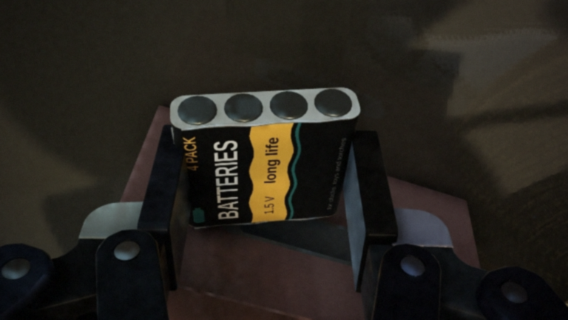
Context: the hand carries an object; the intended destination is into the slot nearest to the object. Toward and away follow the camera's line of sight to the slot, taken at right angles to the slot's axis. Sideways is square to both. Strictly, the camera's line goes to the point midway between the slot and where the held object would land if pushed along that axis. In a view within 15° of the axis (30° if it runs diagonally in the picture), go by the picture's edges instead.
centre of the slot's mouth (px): (308, 234)
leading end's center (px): (262, 208)
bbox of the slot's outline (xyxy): [235, 200, 376, 269]
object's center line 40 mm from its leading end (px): (266, 114)
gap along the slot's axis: 7 mm
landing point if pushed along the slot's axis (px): (255, 223)
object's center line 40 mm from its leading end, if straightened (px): (309, 109)
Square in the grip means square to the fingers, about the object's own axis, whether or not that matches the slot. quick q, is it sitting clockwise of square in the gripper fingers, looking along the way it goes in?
no
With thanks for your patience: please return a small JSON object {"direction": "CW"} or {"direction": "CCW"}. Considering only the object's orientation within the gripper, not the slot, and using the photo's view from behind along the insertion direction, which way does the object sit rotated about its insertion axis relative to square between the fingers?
{"direction": "CCW"}
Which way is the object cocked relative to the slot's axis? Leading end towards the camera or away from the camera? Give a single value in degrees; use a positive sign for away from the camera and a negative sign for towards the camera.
11
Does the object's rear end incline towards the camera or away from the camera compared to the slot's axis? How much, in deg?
towards, 11 deg
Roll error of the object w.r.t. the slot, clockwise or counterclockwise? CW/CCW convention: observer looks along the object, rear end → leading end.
counterclockwise
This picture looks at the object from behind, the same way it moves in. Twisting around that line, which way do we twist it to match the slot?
Clockwise.
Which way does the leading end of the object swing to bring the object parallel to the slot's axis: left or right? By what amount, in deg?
left, 12 deg
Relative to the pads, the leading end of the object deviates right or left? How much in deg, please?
0 deg
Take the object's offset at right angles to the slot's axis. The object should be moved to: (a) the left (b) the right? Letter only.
b
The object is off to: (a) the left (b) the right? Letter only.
a
